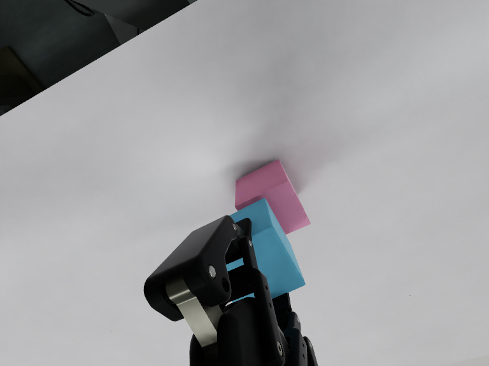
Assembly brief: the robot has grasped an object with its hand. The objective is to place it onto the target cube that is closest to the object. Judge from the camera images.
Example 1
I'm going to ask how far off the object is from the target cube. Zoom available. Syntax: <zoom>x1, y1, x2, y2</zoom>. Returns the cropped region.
<zoom>110, 100, 340, 330</zoom>
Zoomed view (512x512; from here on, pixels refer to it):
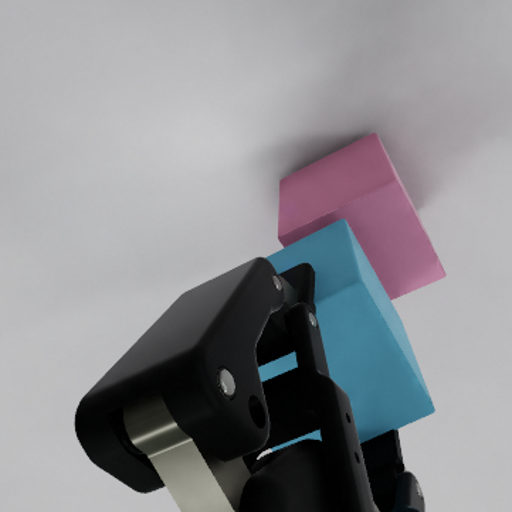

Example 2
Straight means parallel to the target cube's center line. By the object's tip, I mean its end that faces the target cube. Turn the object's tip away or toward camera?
toward

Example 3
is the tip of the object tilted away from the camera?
yes

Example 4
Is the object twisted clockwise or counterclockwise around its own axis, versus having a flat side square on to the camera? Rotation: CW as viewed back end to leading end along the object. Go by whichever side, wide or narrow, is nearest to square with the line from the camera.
counterclockwise

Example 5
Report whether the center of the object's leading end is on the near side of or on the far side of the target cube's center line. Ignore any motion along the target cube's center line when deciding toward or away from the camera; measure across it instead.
far side

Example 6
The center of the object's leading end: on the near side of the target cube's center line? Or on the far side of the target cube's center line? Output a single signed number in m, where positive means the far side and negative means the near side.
0.0114

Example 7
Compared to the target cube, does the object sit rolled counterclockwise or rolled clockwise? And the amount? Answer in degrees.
clockwise, 0.4°

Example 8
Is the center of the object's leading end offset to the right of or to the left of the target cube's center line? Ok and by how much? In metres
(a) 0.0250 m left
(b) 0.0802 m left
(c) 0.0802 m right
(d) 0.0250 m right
a

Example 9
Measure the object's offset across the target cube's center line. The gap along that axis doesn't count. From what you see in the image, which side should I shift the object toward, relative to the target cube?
The right
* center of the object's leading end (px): (316, 298)
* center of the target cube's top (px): (364, 258)
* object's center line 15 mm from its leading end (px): (317, 315)
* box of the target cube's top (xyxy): [275, 179, 448, 325]
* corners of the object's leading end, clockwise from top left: (227, 275), (344, 216), (402, 320), (291, 373)
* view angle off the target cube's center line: 36.3°
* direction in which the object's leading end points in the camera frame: [-0.01, -0.28, 0.96]
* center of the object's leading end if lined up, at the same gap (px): (367, 271)
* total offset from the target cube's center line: 0.0274 m
